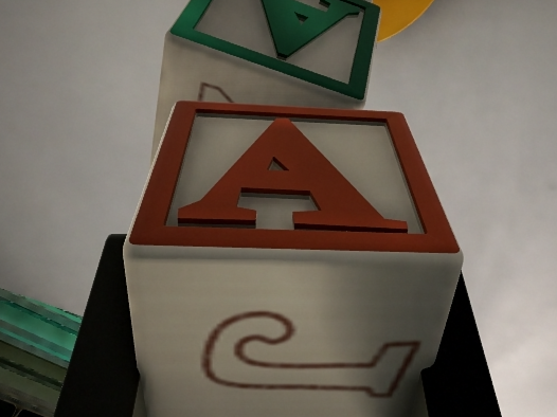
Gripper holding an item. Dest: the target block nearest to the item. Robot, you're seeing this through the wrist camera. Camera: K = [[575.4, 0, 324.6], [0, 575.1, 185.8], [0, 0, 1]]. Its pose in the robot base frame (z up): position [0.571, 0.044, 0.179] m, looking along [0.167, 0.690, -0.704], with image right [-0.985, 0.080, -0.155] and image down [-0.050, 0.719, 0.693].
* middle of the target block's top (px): [245, 144]
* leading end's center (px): [285, 199]
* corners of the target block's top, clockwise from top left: [162, 31], [367, 103], [309, 230], [145, 177]
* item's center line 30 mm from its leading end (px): [289, 368]
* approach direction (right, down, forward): [0.15, -0.69, 0.70]
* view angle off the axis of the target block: 44 degrees
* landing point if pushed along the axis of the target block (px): [300, 149]
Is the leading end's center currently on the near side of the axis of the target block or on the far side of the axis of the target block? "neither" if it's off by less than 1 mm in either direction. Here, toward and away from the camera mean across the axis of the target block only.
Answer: near side
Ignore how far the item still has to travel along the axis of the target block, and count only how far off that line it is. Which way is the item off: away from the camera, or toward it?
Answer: toward
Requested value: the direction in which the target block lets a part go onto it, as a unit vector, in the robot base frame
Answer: [0.00, 0.00, -1.00]
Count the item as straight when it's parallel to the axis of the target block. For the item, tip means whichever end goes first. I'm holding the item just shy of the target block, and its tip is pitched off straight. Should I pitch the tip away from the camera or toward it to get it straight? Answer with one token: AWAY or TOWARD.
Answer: TOWARD
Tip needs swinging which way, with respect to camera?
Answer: Toward the camera.
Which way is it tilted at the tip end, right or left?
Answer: left
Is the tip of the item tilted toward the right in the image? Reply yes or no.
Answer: no
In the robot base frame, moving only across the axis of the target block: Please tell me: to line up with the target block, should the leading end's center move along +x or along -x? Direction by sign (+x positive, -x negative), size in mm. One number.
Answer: 8.8
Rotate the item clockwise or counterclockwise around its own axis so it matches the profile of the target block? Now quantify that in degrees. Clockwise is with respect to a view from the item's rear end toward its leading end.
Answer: clockwise, 12 degrees
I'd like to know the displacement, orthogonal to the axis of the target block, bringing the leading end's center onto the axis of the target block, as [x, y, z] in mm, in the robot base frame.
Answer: [8.8, -0.5, 0.0]
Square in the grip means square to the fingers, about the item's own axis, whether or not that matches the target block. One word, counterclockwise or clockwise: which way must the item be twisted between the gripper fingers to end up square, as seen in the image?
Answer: counterclockwise
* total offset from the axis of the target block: 8.8 mm
